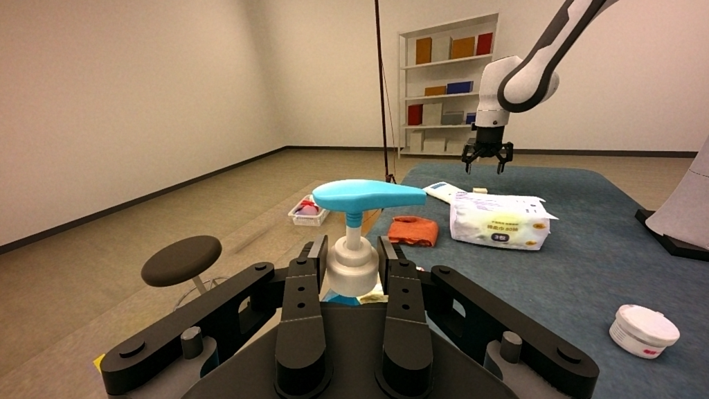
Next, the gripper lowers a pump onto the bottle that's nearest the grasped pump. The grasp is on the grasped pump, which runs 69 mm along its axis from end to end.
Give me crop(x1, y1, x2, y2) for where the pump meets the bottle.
crop(240, 130, 460, 350)
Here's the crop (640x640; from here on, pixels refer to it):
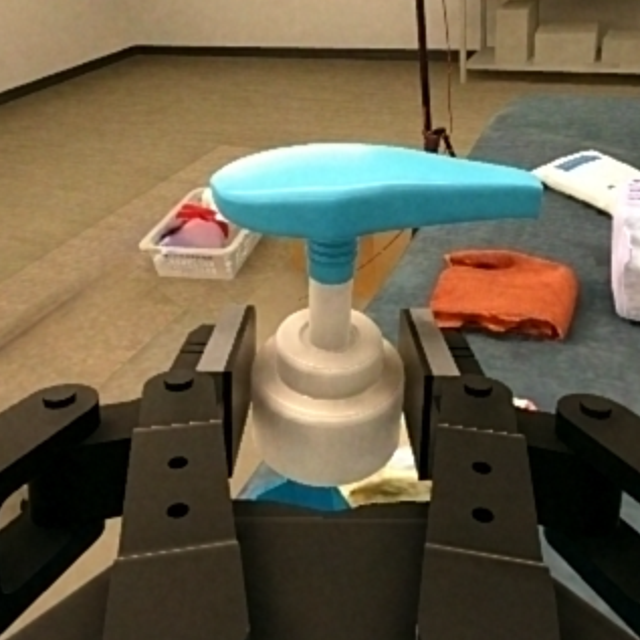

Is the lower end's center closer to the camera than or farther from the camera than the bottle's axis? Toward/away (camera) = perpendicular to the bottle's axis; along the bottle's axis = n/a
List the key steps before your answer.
Lower end at (326, 425), bottle at (295, 523)
Gap along the axis ≈ 23.0 mm
Pushed straight on, it lands at (335, 491)
Its miss has a component of 22.5 px farther from the camera
Scale that way ≈ 3.42 px/mm
Offset = 22.5 / 3.42 = 6.6 mm
Answer: farther

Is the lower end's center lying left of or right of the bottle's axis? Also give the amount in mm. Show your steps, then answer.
Lower end at (326, 425), bottle at (295, 523)
Gap along the axis ≈ 23.0 mm
Pushed straight on, it lands at (335, 491)
Its miss has a component of 44.9 px right
Scale that way ≈ 4.02 px/mm
Offset = 44.9 / 4.02 = 11.2 mm
Answer: right, 11.2 mm

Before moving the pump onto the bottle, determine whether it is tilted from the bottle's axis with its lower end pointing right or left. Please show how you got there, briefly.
Lower end at (326, 425)
50 mm back along its center line: (332, 243)
If it were straight, that would be at (301, 245)
The difference has a component of 30.5 px right
At about 4.84 px/mm, that's 30.5 / 4.84 = 6.3 mm
Its rear end leans asin(6.3 / 50) = 7° that way, so its lower end points left
Answer: left
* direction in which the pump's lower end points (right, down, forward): [-0.03, 0.90, 0.43]
